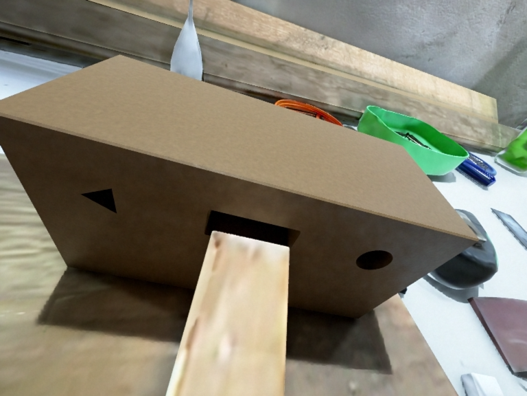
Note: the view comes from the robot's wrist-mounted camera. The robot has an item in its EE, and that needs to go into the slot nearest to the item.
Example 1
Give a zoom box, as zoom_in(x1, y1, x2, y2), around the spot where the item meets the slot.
zoom_in(160, 150, 390, 380)
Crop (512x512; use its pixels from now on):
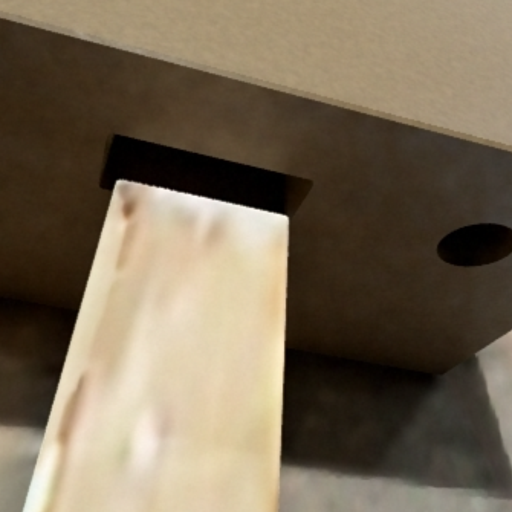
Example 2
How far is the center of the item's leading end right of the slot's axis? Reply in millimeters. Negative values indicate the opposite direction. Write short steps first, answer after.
Leading end at [200, 206], slot at [204, 184]
Gap along the axis ≈ 3.8 mm
Pushed straight in, it lands at [203, 181]
Its miss has a component of 0.7 px left
Scale that way ≈ 8.06 px/mm
Offset = 0.7 / 8.06 = 0.1 mm
=> -0.1
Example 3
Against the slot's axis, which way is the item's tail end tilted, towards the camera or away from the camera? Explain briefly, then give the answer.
If it were straight, the item would be seen about 53° from end-on
It's seen about 63° from end-on
Its tail end leans 63 - 53 = 10° away from the camera, so its leading end points towards the camera
=> away
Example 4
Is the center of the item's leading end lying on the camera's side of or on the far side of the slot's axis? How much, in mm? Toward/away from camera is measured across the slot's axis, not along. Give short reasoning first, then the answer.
Leading end at [200, 206], slot at [204, 184]
Gap along the axis ≈ 3.8 mm
Pushed straight in, it lands at [203, 181]
Its miss has a component of 2.5 px towards the camera
Scale that way ≈ 5.15 px/mm
Offset = 2.5 / 5.15 = 0.5 mm
=> camera's side, 0.5 mm
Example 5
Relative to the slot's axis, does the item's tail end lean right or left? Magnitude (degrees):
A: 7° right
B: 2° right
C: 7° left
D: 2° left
D
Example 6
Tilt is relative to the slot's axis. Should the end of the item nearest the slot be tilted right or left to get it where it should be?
left
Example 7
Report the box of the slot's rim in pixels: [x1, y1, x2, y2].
[97, 132, 316, 228]
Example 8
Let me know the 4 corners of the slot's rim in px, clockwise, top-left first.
[107, 132], [316, 181], [285, 228], [97, 187]
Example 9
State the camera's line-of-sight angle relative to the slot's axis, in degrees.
51°
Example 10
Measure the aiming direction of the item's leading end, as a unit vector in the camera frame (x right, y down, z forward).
[0.10, -0.78, 0.62]
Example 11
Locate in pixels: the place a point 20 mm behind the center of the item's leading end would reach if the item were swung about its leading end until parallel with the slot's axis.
[180, 390]
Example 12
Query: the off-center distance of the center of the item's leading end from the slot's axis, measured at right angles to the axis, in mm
0.5 mm
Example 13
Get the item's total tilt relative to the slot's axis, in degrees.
10°
